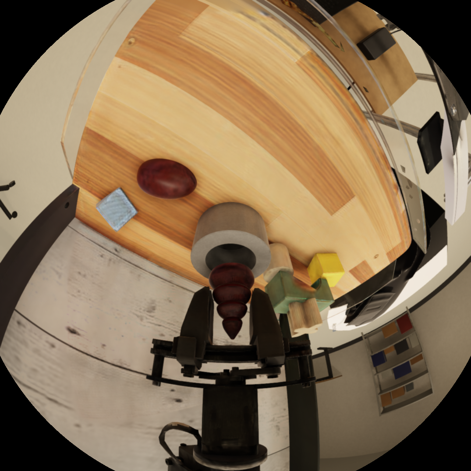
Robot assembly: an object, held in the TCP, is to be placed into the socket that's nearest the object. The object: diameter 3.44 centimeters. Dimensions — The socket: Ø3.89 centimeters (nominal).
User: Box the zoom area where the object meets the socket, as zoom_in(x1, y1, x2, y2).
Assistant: zoom_in(120, 190, 280, 350)
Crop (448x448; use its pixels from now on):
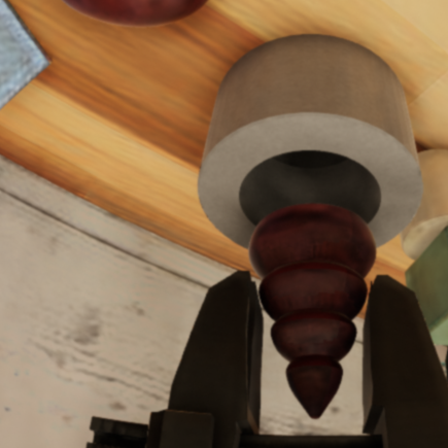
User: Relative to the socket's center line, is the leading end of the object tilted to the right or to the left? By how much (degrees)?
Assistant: 0.8° left
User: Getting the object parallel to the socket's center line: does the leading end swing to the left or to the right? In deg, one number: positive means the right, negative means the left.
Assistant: 0.8
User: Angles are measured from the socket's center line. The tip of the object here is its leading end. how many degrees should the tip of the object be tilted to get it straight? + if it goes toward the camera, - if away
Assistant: -3.9°
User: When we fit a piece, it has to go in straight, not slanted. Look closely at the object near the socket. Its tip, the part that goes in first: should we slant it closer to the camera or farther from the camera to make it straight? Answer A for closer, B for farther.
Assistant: B
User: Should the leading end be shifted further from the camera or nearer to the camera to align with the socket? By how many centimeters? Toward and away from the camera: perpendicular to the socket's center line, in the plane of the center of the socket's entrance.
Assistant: 0.73 cm nearer
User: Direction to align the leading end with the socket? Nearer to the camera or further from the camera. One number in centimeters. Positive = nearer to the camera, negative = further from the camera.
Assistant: 0.73
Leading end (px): (312, 230)
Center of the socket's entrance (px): (310, 201)
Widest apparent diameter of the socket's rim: 142 px
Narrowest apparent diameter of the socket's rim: 92 px
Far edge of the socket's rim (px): (309, 243)
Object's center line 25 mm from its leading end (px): (313, 313)
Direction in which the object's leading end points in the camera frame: [-0.02, -0.71, 0.70]
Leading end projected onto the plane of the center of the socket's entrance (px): (312, 217)
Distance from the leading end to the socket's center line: 0.73 cm
